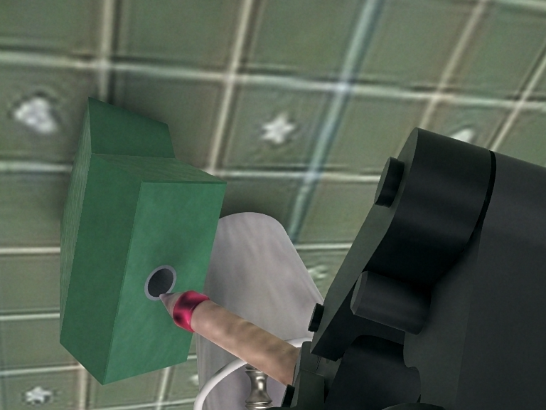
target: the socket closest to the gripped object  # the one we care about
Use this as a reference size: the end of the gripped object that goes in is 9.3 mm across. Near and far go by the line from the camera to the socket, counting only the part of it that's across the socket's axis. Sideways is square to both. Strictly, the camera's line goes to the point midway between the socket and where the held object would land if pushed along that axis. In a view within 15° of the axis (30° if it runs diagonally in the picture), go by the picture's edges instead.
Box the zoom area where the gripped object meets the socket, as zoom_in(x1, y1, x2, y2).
zoom_in(130, 230, 270, 370)
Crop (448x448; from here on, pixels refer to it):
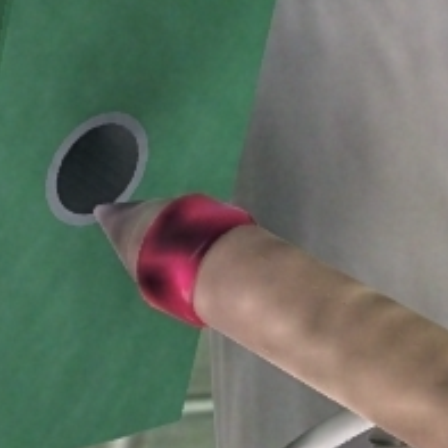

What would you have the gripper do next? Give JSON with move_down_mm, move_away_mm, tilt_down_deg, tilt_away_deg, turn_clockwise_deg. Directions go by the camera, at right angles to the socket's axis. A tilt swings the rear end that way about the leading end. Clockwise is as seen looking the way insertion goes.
{"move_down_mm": -3.4, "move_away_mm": -0.3, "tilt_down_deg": 5, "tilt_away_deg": -4, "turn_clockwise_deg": 0}
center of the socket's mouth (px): [98, 169]
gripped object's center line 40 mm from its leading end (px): [392, 371]
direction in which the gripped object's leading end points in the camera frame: [-0.79, -0.29, 0.55]
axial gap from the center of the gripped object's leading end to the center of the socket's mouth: 3.0 mm
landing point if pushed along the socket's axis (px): [80, 196]
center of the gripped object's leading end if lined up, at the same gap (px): [114, 180]
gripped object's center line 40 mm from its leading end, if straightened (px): [356, 396]
